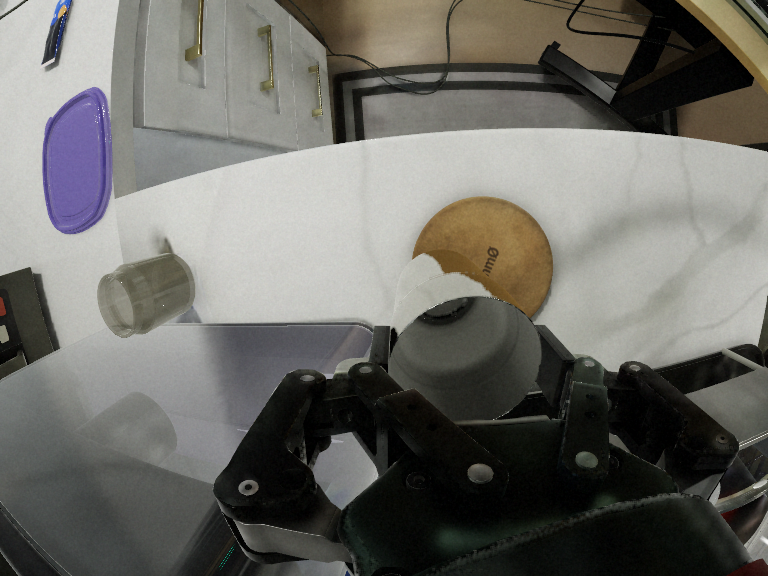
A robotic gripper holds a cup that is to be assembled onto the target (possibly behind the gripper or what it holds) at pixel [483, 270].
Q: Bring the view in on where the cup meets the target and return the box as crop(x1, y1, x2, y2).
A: crop(250, 130, 610, 490)
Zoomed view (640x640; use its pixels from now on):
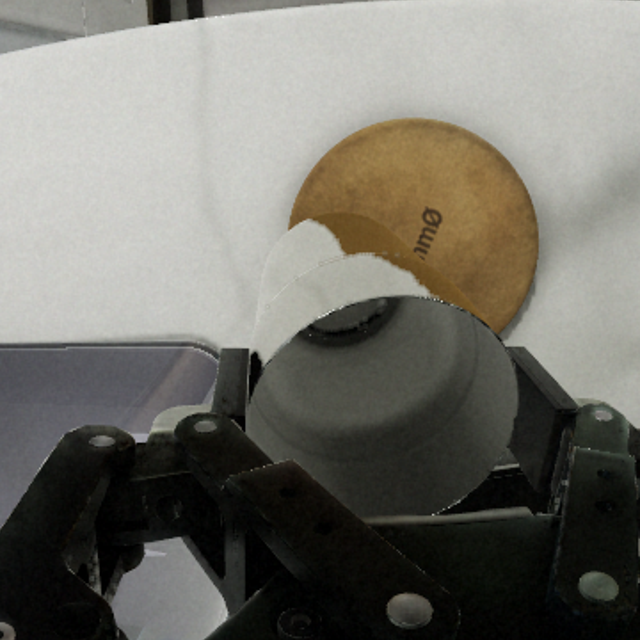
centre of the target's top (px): (415, 249)
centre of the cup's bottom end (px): (335, 279)
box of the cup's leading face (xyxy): [272, 218, 397, 336]
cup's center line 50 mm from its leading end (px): (356, 338)
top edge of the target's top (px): (421, 118)
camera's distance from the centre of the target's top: 24.7 cm
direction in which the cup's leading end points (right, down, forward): [0.01, -0.36, 0.93]
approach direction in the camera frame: [0.20, -0.26, 0.95]
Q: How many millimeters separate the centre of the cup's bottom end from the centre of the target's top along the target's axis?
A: Hard to tell from nearly end-on: probably 0 to 21 mm. A look from the side would settle it.
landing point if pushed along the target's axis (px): (336, 272)
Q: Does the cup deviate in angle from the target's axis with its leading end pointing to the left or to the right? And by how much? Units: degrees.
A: left, 10.5 deg
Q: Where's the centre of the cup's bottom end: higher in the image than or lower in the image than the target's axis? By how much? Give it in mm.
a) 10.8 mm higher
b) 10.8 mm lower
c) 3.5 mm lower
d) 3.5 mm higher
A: b
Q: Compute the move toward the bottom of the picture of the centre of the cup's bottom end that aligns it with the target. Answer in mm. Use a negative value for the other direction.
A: -10.8
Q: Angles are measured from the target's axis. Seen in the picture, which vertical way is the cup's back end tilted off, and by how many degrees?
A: Down, 5.8°
